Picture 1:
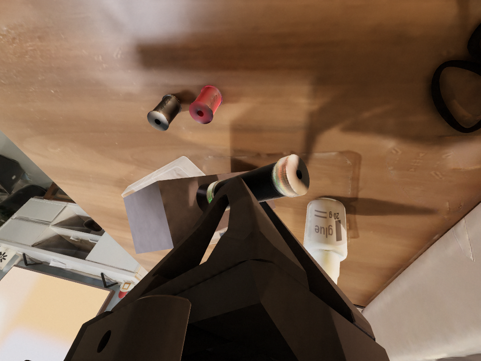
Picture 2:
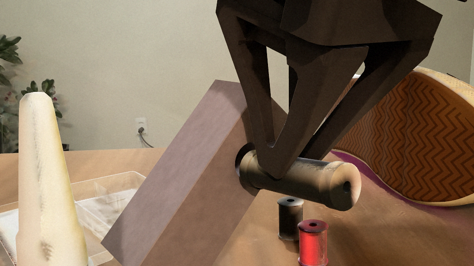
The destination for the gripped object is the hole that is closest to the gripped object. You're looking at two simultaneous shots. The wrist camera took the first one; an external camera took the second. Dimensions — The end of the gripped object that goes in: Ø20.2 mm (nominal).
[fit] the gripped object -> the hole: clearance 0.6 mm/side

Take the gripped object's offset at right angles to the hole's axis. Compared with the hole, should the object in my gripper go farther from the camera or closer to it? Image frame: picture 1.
It should go closer to the camera.

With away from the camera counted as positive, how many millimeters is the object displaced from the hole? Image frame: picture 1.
3.3 mm

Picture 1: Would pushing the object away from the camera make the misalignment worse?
Yes

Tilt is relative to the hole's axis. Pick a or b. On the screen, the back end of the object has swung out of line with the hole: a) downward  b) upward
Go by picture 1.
a

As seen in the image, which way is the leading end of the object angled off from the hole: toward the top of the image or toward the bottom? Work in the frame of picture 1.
top

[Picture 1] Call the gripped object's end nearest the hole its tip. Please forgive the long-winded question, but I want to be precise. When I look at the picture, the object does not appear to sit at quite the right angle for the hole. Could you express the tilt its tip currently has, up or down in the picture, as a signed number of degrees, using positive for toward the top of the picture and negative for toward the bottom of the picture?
+2°

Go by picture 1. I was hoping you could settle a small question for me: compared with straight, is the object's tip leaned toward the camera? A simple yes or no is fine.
No

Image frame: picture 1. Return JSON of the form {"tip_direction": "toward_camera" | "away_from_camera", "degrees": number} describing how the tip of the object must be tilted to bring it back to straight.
{"tip_direction": "toward_camera", "degrees": 5}
